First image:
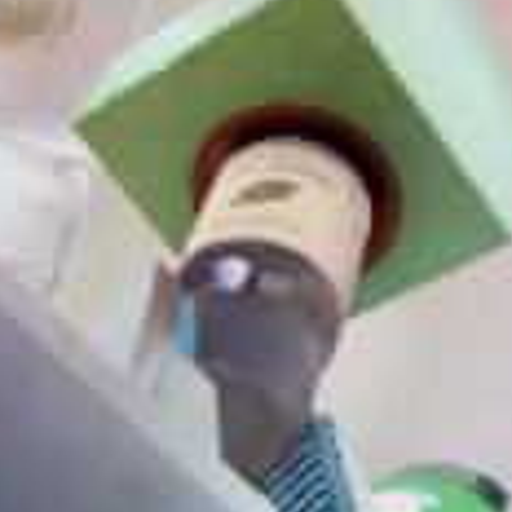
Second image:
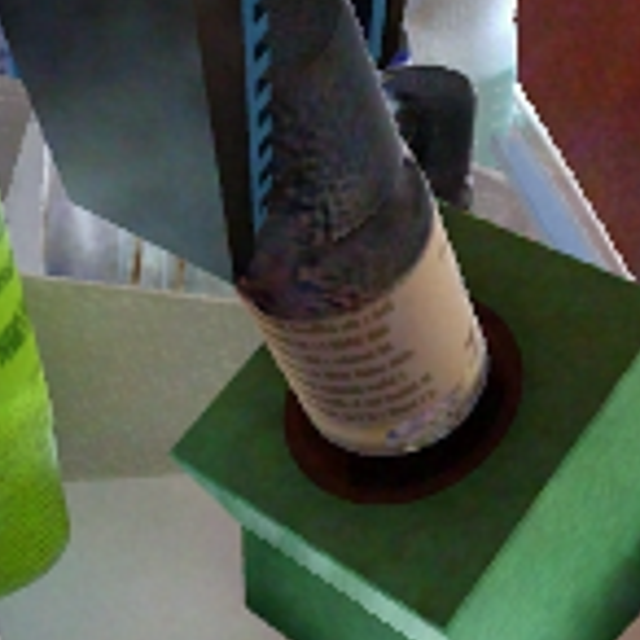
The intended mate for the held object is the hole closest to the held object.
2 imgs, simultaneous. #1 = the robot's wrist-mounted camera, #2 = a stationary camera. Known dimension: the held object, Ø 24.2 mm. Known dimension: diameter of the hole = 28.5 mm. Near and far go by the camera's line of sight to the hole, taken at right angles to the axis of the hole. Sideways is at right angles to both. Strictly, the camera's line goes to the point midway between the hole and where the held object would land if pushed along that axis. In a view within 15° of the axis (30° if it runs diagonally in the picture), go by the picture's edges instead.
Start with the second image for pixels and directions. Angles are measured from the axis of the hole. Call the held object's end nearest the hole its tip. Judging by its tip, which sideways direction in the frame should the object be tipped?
Right

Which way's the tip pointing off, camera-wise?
Away from the camera.

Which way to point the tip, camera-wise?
Toward the camera.
